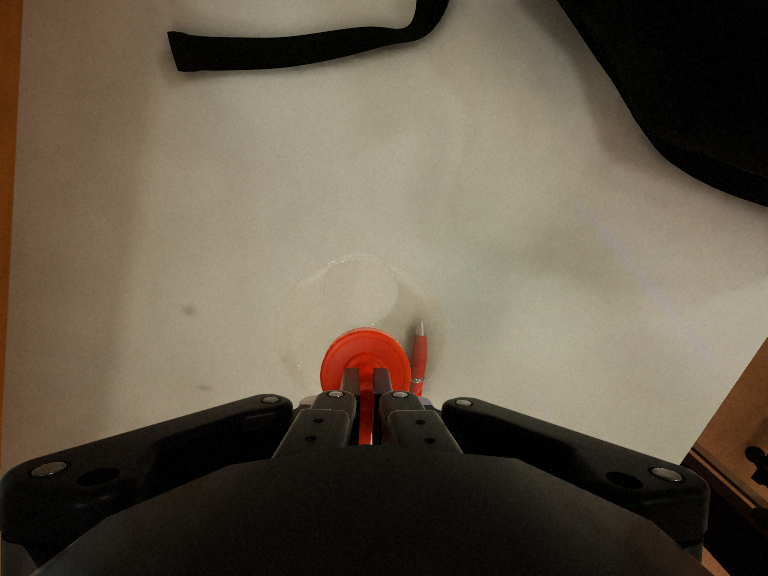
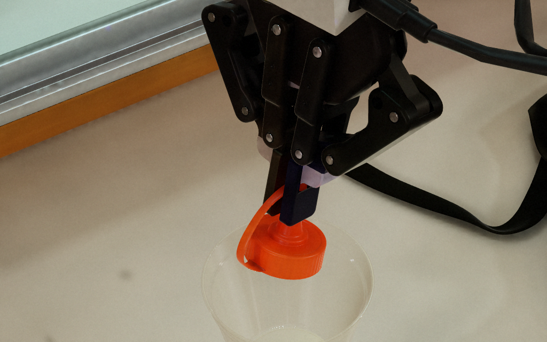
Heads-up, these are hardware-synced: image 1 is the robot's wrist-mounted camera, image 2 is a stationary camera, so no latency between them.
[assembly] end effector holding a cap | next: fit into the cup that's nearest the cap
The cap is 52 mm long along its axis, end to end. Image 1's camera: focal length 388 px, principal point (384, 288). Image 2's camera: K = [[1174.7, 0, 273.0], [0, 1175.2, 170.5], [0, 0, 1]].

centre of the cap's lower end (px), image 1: (365, 372)
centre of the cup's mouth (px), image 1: (362, 340)
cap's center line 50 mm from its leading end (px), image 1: (366, 402)
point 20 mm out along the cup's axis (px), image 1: (363, 359)
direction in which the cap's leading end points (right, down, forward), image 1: [-0.06, 0.01, 1.00]
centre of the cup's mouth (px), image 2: (287, 277)
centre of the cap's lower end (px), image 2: (281, 256)
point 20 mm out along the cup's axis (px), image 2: (287, 253)
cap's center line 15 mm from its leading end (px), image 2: (287, 232)
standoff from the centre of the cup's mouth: 23 mm
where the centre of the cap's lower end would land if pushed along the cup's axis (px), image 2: (282, 285)
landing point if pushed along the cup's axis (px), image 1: (364, 349)
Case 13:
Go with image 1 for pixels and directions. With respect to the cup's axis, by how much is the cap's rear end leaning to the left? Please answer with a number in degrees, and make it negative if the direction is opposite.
0
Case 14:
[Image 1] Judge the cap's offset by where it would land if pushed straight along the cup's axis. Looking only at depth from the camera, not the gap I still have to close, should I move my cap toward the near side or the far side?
Toward the near side.
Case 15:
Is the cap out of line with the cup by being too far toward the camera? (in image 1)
No
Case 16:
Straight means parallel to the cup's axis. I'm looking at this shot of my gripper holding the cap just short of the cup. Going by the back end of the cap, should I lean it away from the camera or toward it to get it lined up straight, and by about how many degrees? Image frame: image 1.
Away from the camera, 19°
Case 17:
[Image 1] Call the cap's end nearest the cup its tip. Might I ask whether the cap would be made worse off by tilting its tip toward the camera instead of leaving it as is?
No
